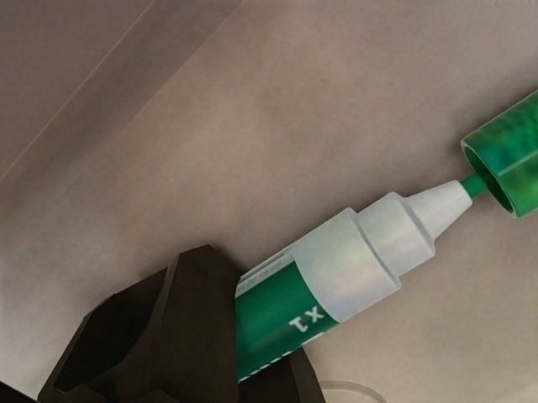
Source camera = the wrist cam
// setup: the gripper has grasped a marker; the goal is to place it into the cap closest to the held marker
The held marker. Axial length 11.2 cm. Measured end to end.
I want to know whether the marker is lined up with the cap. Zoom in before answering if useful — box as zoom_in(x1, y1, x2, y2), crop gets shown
zoom_in(278, 80, 538, 340)
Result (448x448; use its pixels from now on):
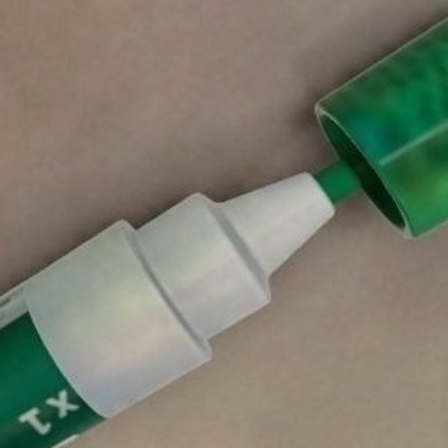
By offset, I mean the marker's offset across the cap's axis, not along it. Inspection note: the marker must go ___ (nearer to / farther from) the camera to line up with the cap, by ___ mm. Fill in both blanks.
Farther from, 2.2 mm
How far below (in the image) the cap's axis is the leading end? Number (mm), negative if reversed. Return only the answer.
-0.3
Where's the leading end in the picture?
(353, 172)
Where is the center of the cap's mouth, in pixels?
(361, 171)
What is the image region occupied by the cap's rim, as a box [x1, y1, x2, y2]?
[320, 115, 404, 228]
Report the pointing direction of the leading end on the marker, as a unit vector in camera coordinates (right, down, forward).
[0.80, -0.55, -0.23]
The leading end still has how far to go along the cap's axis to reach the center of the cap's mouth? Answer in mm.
1.0 mm
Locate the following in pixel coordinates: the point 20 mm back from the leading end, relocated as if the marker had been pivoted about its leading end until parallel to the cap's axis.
(181, 275)
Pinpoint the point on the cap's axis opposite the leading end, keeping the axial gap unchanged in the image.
(352, 176)
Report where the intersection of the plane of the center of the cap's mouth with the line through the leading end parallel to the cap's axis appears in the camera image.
(361, 167)
